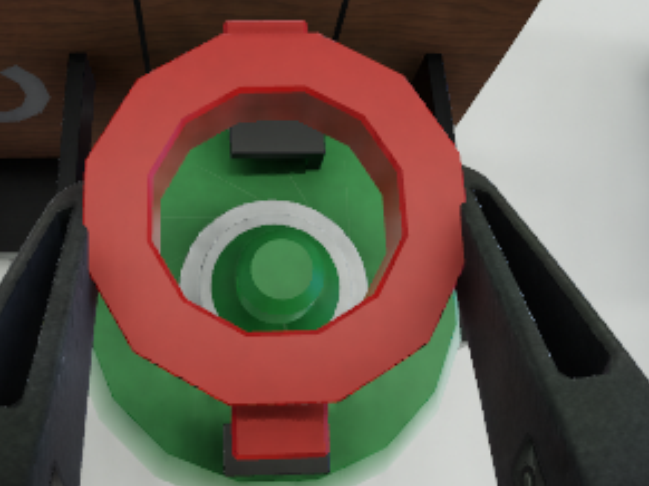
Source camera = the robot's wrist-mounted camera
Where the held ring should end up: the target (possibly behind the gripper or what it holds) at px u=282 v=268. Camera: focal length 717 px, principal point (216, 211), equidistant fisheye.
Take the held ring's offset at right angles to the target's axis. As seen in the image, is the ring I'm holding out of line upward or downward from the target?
downward
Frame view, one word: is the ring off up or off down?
down
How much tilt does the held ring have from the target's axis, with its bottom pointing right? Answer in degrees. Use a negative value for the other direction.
+1.5
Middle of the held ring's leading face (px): (273, 227)
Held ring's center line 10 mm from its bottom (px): (276, 211)
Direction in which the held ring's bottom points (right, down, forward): [0.02, 0.27, 0.96]
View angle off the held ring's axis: 14.8 degrees
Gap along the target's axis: 35 mm
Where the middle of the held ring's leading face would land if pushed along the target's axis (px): (260, 274)
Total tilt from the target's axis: 3.5 degrees
